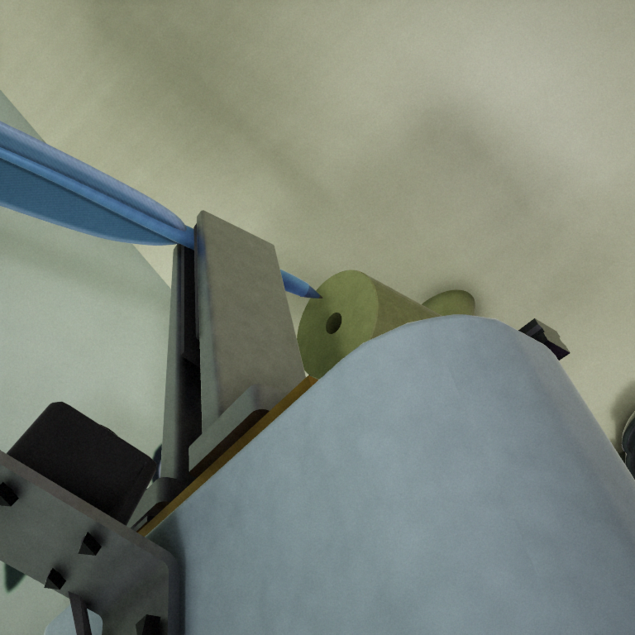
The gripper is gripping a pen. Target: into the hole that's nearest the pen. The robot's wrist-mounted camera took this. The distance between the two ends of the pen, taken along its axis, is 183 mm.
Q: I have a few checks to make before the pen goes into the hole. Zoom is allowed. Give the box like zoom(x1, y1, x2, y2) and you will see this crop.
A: zoom(280, 260, 390, 370)
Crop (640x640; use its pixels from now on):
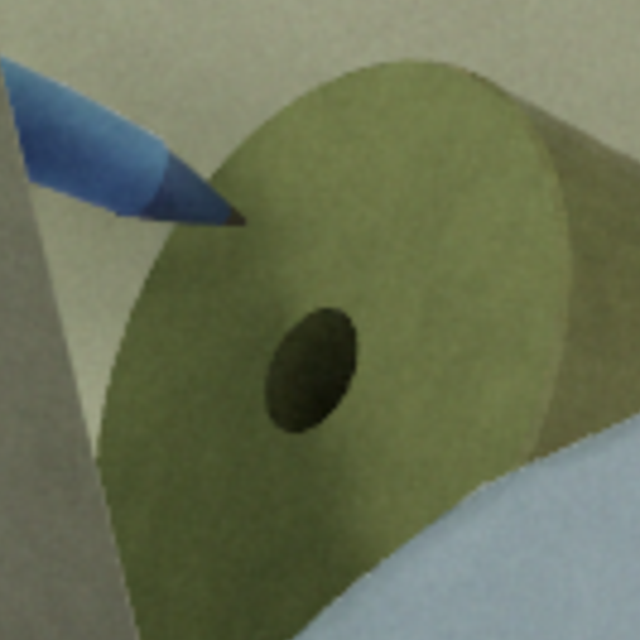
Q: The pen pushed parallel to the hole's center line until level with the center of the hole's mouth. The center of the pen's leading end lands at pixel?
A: [317, 257]
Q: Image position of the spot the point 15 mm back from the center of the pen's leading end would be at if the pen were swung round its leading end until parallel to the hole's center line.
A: [76, 143]
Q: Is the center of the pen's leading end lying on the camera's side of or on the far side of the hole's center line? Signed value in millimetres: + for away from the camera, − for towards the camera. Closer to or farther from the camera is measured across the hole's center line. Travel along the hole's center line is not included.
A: 4.6
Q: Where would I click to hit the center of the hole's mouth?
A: [311, 370]
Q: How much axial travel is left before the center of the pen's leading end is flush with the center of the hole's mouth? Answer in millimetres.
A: 6.8 mm
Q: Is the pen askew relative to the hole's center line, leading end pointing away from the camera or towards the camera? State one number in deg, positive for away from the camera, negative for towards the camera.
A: -5
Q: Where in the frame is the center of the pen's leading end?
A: [245, 223]
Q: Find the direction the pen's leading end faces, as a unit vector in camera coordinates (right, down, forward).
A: [0.79, 0.32, 0.53]
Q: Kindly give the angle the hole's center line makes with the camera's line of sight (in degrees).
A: 52°
